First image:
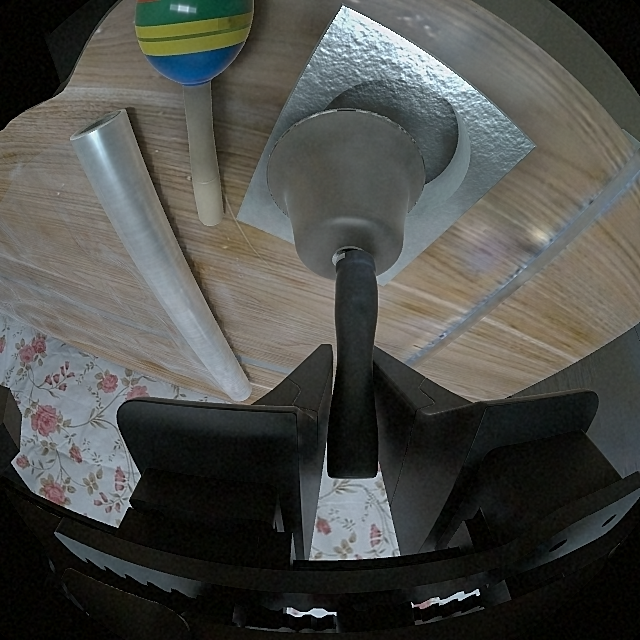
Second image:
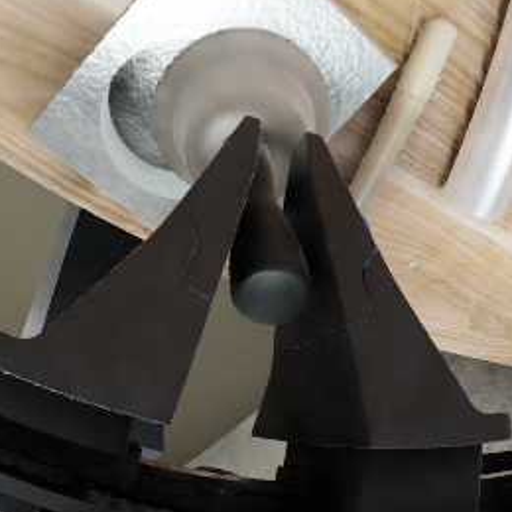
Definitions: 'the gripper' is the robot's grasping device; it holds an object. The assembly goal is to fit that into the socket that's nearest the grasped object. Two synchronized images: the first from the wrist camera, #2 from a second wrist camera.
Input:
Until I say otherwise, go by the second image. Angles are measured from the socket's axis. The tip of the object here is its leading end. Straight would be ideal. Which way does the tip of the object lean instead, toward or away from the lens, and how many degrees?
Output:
Away from the lens, 8°
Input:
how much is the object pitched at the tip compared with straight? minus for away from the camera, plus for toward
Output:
-8°
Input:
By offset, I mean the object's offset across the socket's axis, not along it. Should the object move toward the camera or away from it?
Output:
away
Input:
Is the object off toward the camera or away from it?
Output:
toward
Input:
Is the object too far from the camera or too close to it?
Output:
Too close to the camera, by 1.9 mm.
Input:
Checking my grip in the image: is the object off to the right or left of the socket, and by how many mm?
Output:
Right, 23.8 mm
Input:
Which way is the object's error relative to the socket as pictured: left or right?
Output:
Right
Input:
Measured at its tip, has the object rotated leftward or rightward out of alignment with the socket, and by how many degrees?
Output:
Rightward, 4°
